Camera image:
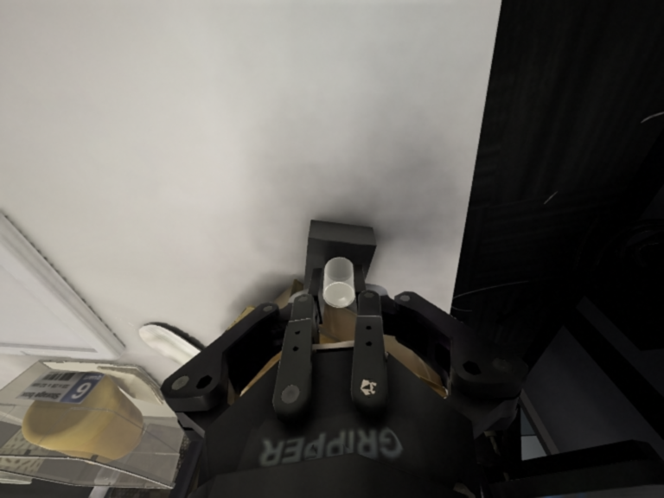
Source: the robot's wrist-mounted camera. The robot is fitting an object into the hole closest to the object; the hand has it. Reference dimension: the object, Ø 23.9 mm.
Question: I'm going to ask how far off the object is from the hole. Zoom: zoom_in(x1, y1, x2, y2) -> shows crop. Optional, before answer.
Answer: zoom_in(280, 230, 380, 330)
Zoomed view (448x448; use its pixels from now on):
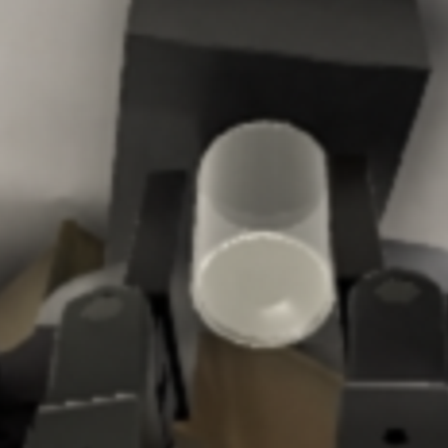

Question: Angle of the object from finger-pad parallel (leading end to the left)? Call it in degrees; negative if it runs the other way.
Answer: 0

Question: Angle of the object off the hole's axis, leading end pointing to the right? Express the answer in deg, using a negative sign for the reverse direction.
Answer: 1

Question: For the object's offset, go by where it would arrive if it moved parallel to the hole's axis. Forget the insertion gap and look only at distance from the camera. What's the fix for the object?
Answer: Move it away from the camera.

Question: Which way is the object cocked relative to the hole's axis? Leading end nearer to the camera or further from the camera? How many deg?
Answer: 14° further

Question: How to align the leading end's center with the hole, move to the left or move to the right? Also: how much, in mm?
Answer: 0.1 mm right

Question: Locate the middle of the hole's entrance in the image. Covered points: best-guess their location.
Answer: (265, 169)

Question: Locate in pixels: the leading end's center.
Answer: (264, 179)

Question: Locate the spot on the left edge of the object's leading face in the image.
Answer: (198, 180)

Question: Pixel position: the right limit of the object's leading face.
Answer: (331, 179)

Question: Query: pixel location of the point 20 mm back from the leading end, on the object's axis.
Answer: (263, 243)

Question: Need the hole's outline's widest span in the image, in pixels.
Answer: 134

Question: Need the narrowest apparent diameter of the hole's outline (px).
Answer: 96

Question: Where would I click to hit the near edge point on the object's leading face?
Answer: (264, 121)

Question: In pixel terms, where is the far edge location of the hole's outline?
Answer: (266, 215)

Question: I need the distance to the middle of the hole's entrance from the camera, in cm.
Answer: 18.9 cm

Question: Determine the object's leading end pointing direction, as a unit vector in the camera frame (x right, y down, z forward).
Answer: [0.04, -0.43, 0.90]

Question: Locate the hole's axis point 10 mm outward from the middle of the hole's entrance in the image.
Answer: (266, 208)

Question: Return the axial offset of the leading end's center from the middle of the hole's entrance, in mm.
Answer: 4.8

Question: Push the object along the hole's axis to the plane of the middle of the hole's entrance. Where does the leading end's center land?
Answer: (264, 161)

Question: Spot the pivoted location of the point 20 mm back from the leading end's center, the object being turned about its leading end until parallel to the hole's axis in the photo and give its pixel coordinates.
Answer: (266, 265)
